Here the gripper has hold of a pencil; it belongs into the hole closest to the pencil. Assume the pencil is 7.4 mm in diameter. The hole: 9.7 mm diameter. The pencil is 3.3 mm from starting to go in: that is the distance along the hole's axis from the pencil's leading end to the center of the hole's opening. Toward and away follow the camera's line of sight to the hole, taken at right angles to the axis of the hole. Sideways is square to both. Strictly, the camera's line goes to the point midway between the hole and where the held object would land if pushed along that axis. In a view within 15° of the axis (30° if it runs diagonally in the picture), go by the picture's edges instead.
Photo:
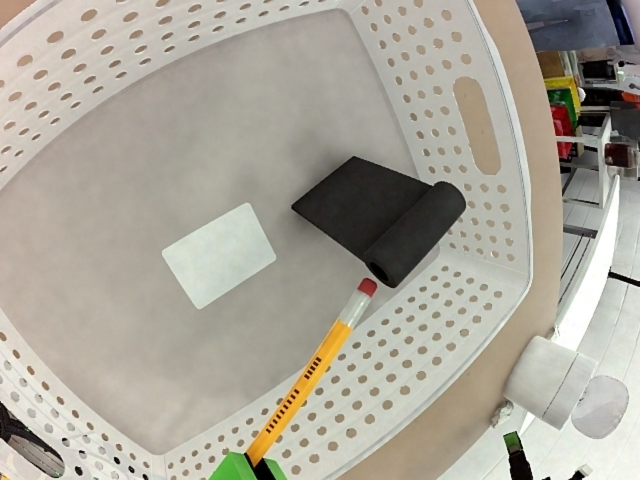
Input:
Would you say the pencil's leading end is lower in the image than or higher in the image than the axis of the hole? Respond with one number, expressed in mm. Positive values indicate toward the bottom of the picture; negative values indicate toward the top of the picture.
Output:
+0.6

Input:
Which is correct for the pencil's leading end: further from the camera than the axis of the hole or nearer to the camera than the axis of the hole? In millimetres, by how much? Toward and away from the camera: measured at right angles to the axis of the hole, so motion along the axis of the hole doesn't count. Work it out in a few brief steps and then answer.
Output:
Leading end at (371, 280), hole at (379, 271)
Gap along the axis ≈ 3.3 mm
Pushed straight in, it lands at (377, 275)
Its miss has a component of 3.5 px further from the camera
Scale that way ≈ 0.72 px/mm
Offset = 3.5 / 0.72 = 4.9 mm
Answer: further, 4.9 mm

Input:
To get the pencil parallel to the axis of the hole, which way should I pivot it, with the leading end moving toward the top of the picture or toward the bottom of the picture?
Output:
down
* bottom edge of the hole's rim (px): (388, 280)
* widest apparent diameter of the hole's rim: 25 px
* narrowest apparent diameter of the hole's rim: 7 px
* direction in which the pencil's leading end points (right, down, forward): [0.54, -0.82, 0.21]
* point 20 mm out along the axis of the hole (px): (340, 308)
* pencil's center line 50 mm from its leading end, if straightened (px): (276, 368)
